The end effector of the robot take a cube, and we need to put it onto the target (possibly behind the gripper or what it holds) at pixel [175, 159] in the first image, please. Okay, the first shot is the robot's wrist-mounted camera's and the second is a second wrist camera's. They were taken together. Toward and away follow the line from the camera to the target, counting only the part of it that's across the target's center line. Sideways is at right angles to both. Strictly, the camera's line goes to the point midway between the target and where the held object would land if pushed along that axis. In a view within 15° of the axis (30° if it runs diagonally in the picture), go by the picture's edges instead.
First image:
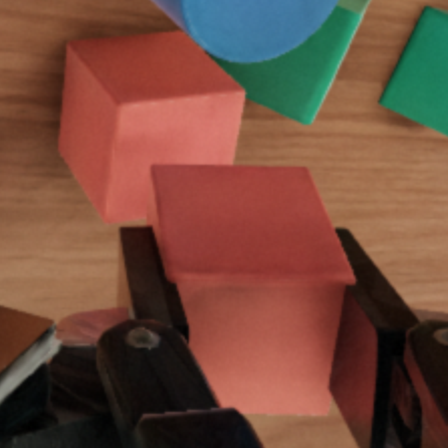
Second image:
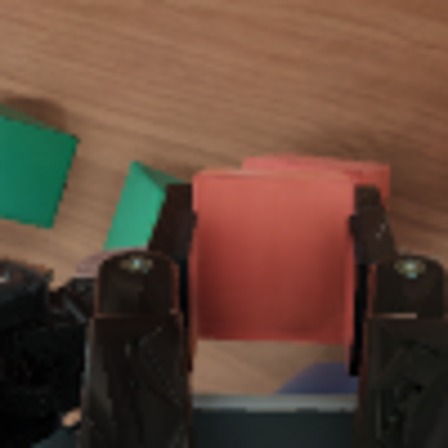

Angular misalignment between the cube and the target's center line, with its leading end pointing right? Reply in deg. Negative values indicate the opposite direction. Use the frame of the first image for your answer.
16.1
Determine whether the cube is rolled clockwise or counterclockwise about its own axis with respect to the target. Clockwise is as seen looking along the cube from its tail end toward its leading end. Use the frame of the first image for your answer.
Counterclockwise
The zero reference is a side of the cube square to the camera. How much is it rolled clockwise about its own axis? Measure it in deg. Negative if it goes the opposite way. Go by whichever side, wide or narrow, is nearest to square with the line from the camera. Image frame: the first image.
16.4
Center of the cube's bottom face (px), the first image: (221, 228)
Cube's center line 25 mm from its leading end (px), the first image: (246, 328)
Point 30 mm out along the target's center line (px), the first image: (249, 248)
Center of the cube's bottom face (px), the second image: (271, 240)
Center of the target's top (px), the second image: (296, 228)
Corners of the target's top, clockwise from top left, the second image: (242, 157), (364, 170), (351, 300), (231, 281)
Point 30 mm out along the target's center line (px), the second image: (251, 245)
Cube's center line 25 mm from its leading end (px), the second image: (273, 259)
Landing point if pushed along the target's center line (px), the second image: (304, 227)
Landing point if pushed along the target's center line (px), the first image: (167, 161)
